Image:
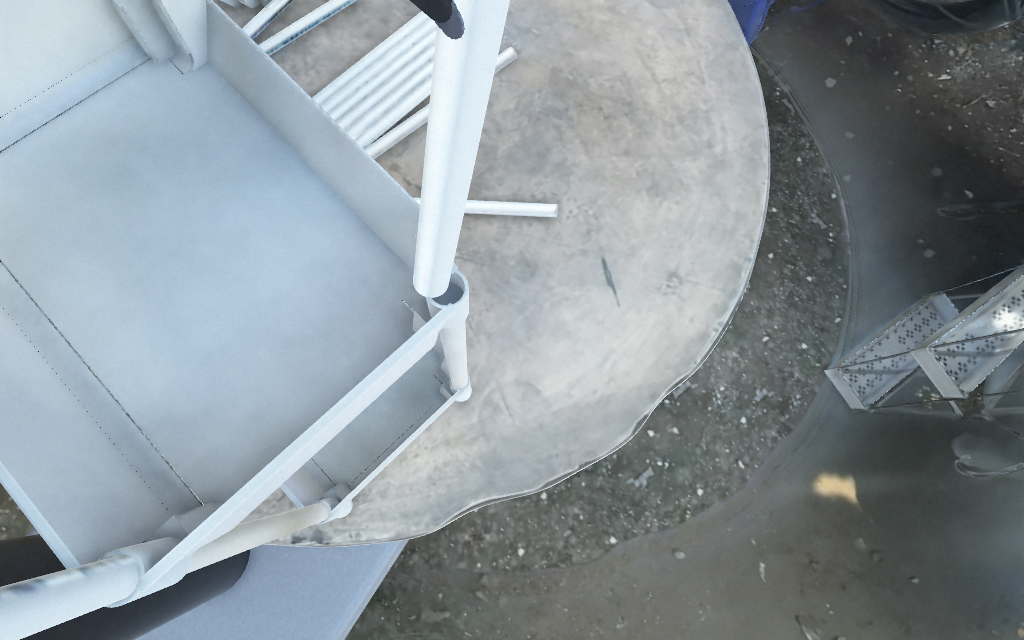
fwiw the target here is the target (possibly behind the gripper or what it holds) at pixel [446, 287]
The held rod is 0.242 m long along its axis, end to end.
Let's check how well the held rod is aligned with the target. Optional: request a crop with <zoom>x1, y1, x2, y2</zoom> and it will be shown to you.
<zoom>370, 200, 510, 340</zoom>
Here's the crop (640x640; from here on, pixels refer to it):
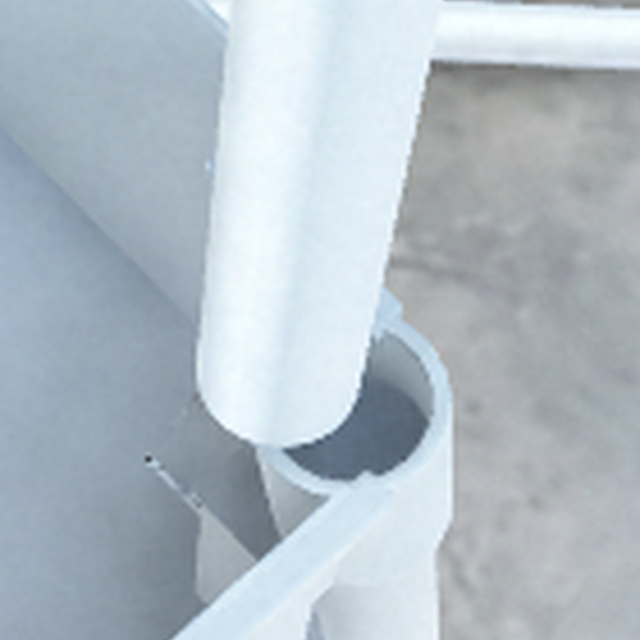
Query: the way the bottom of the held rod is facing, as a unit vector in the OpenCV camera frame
[-0.21, 0.43, 0.88]
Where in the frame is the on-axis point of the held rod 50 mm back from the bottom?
(332, 21)
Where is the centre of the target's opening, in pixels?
(348, 400)
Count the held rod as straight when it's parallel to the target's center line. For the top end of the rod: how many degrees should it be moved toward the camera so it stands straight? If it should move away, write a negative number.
+9°
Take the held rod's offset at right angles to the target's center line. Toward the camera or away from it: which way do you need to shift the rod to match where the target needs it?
Toward
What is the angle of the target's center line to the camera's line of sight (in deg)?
19 deg
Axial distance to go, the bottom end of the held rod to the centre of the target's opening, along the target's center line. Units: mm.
3.9 mm
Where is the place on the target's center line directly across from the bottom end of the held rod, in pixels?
(346, 386)
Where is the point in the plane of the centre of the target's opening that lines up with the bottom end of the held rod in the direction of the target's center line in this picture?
(281, 391)
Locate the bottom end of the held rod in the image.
(277, 376)
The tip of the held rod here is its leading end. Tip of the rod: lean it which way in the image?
Right
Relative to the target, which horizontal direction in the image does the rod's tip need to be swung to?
Right
